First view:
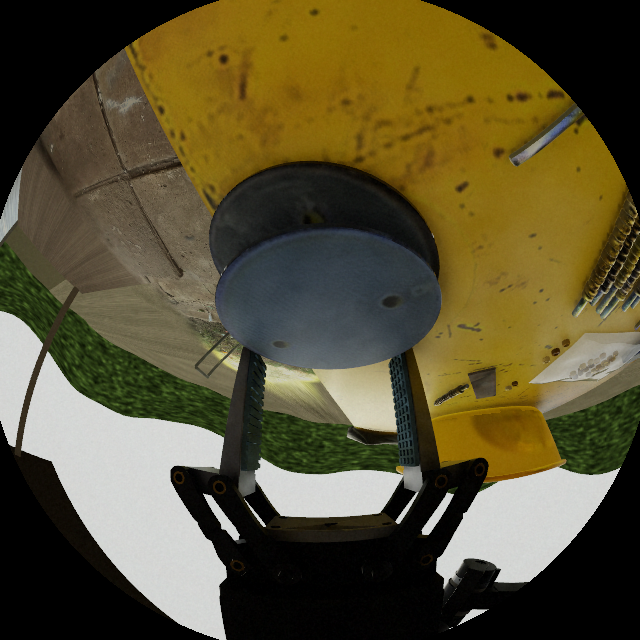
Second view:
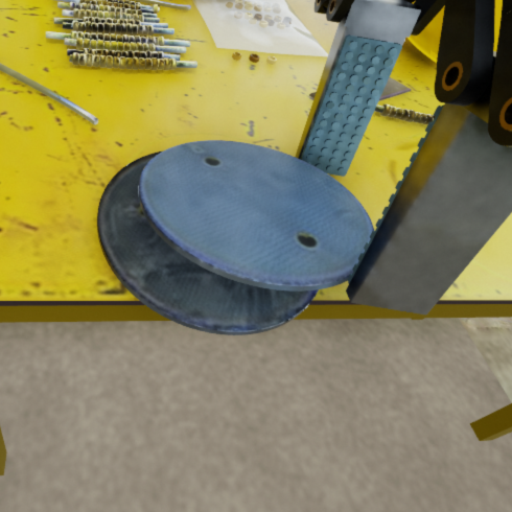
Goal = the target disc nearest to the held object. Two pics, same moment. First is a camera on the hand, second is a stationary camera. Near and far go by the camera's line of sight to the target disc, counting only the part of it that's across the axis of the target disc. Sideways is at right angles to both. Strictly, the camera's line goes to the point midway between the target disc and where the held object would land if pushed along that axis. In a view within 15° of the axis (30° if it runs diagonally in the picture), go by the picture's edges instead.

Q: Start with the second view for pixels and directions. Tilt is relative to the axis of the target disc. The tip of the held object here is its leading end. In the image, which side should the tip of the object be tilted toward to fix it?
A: Left
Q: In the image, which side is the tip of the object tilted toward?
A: Right
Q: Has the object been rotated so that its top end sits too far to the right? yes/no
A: no
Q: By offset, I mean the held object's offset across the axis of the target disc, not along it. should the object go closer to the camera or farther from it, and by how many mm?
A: closer to the camera, 9.7 mm
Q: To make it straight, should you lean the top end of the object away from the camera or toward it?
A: toward
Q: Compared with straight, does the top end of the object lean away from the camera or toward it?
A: away
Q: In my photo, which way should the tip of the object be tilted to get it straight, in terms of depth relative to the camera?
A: Away from the camera
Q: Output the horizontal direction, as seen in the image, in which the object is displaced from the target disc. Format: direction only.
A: right
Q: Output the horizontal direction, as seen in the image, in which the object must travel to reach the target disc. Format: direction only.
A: left
